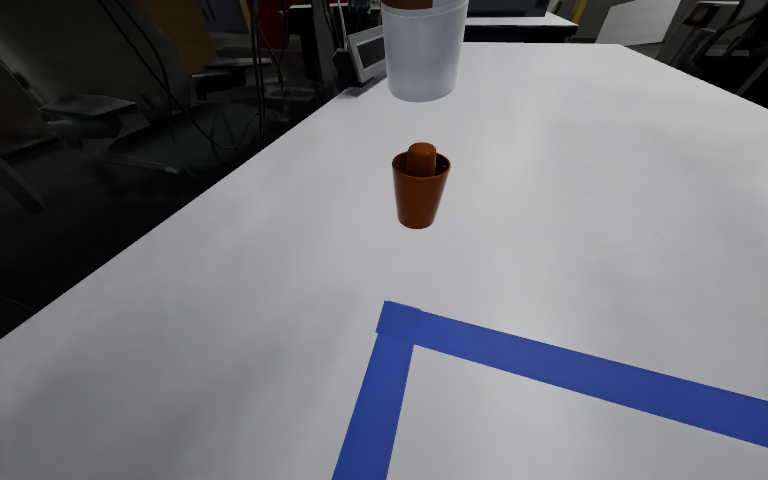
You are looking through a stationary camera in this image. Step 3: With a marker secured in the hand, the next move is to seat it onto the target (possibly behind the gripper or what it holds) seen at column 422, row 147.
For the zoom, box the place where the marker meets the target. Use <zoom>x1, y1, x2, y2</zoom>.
<zoom>310, 0, 510, 200</zoom>
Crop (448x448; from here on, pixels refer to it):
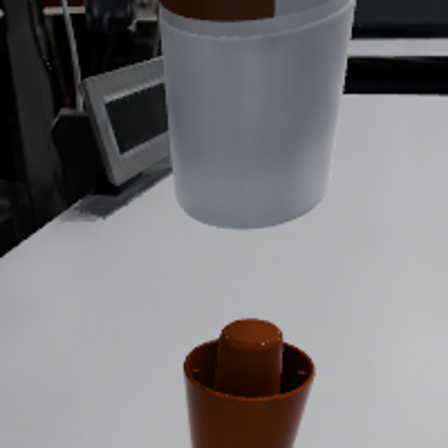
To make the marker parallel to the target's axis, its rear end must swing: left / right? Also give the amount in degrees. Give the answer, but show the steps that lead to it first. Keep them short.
Lower end at (250, 186)
10 mm back along its center line: (253, 82)
If it were straight, that would be at (259, 74)
The difference has a component of 5.1 px left
At about 9.9 px/mm, that's 5.1 / 9.9 = 0.5 mm
Its rear end leans asin(0.5 / 10) = 3° that way, so its lower end points right
Answer: 3° right
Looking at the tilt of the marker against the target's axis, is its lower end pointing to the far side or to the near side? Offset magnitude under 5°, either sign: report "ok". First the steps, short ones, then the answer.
If it were straight, the marker would be seen about 77° from end-on
It's seen about 63° from end-on
Its rear end leans 77 - 63 = 14° to the near side, so its lower end points to the far side
Answer: Far side
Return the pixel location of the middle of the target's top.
(252, 330)
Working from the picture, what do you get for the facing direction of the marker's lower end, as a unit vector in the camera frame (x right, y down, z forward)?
[0.11, 0.50, 0.86]
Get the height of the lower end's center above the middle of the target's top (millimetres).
17.2
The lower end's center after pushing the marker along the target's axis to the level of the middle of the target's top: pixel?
(239, 330)
